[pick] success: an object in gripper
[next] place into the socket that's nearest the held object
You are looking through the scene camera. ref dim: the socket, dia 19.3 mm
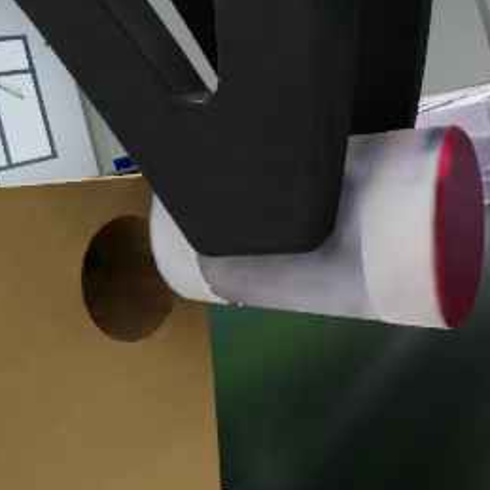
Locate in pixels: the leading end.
(199, 225)
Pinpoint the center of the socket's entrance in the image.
(132, 278)
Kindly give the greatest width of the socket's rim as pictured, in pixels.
128
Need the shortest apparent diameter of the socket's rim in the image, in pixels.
97
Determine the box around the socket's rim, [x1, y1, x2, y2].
[80, 214, 178, 342]
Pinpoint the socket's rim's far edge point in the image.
(178, 275)
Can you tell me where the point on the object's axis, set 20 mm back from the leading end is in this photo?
(341, 226)
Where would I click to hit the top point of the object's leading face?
(199, 150)
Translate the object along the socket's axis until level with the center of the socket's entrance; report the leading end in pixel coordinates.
(114, 233)
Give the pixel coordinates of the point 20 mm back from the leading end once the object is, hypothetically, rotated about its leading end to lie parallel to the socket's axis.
(337, 210)
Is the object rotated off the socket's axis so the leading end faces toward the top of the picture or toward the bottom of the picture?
up
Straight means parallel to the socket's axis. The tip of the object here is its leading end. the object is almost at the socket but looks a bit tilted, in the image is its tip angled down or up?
its tip is angled up.
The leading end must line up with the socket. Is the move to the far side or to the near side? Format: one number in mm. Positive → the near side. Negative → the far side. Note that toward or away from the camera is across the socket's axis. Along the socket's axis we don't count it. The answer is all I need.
-3.3
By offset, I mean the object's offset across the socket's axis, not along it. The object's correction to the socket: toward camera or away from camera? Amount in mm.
Away from camera, 3.3 mm.
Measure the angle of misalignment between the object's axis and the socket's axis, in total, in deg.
5
